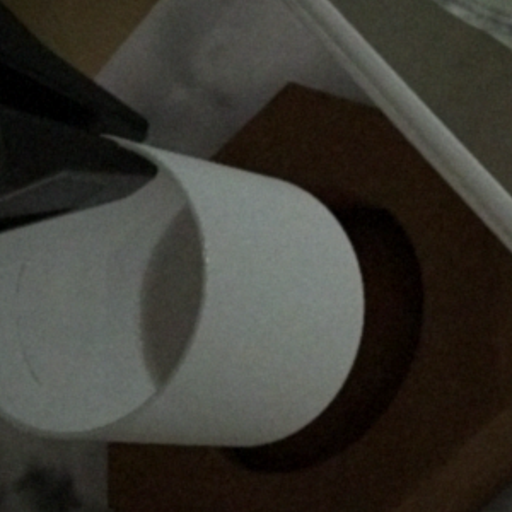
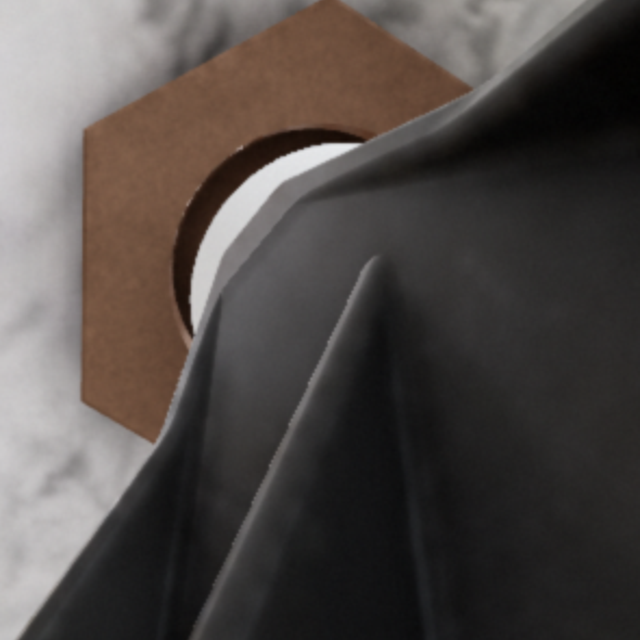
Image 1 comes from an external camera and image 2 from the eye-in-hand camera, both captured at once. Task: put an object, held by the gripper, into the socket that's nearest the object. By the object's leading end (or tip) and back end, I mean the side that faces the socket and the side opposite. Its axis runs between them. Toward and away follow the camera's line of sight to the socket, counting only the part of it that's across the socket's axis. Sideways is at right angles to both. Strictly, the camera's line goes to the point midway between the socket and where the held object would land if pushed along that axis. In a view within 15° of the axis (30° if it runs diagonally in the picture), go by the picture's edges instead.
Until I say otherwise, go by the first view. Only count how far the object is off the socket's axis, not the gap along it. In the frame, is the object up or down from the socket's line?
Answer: It's down from the line in the frame.
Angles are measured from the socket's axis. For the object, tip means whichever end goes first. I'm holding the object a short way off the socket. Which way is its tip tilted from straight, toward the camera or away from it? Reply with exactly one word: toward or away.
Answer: away
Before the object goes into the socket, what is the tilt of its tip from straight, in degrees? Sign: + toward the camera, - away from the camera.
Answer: -8°
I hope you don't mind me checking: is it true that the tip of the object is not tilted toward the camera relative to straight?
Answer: Yes
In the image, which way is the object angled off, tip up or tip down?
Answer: Tip up
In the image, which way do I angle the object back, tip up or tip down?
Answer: Tip down
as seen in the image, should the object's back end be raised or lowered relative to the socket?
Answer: it should be raised.
